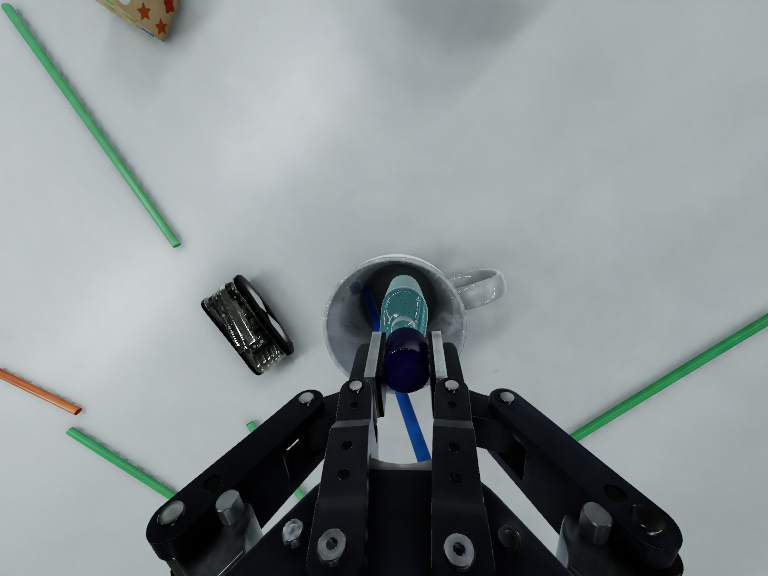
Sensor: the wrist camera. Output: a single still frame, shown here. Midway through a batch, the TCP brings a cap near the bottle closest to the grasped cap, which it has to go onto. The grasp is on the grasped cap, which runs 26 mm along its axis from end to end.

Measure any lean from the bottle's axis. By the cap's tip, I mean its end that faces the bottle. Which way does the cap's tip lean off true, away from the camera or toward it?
Toward
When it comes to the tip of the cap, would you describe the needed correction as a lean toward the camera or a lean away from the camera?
Away
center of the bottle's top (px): x=403, y=327
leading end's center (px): x=406, y=346
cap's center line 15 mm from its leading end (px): x=405, y=359
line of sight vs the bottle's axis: 16 degrees
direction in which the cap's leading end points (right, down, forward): [0.09, -0.27, 0.96]
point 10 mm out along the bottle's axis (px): x=403, y=332
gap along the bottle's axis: 34 mm
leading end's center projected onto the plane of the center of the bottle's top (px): x=406, y=328
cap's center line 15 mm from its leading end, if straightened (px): x=406, y=356
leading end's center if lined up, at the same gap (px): x=403, y=345
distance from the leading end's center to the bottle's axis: 2 mm
